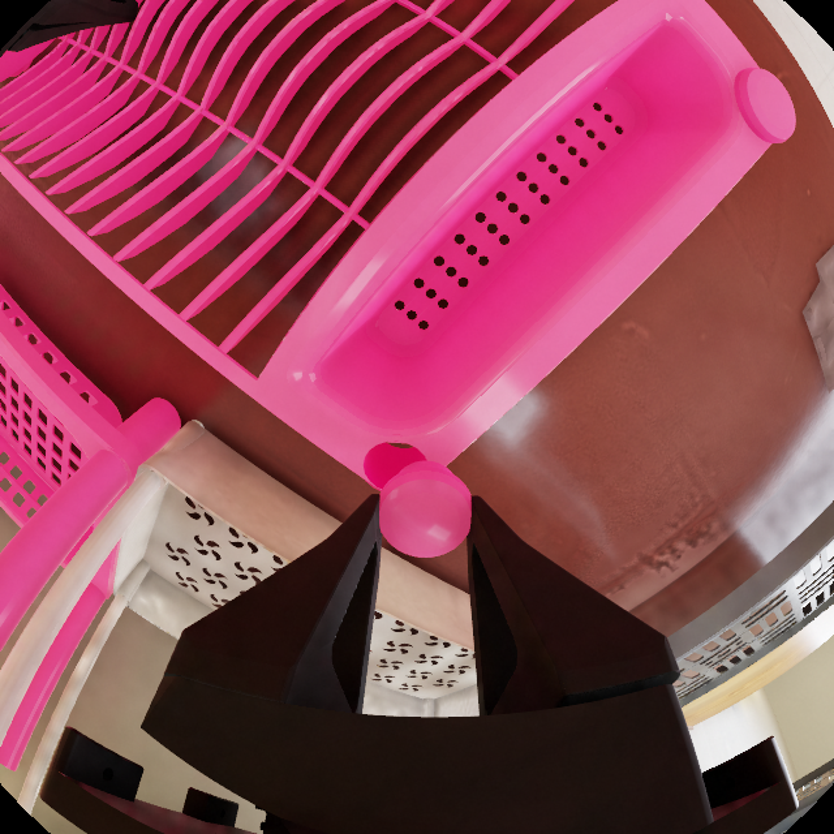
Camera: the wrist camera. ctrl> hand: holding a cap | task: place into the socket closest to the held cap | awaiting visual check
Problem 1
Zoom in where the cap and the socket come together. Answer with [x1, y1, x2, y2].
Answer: [290, 390, 520, 620]
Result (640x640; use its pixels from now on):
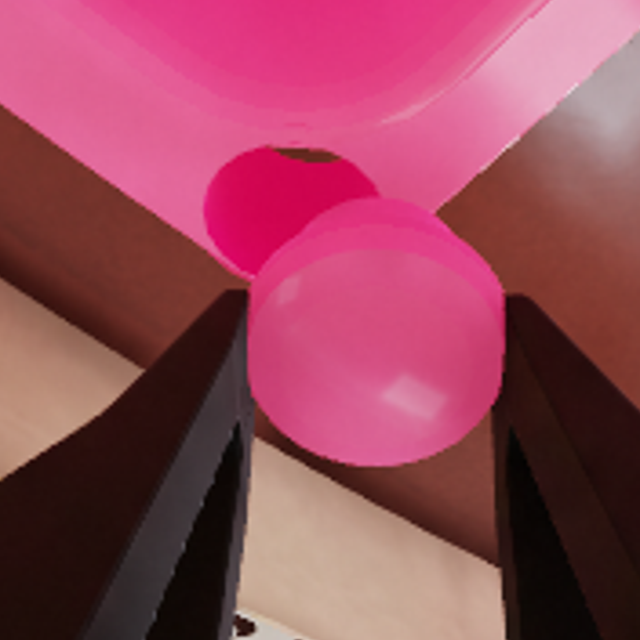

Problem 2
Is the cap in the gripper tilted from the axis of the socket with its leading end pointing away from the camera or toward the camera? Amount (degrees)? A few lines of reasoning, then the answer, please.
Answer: If it were straight, the cap would be seen about 40° from end-on
It's seen about 27° from end-on
Its back end leans 40 - 27 = 13° toward the camera, so its leading end points away from the camera
=> Away, 13 degrees

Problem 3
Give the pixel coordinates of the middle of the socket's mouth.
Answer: (294, 218)

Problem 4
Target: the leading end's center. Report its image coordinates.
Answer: (376, 280)

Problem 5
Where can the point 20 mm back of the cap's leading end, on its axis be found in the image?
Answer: (375, 364)

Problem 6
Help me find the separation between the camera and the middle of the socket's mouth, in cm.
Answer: 14.0 cm

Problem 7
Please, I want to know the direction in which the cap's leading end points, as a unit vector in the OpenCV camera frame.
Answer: [0.03, -0.27, 0.96]

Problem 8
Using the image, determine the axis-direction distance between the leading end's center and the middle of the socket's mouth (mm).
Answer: 11.6 mm

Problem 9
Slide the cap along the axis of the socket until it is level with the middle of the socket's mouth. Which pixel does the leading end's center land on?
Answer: (379, 223)

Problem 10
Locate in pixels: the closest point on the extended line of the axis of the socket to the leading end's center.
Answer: (285, 274)
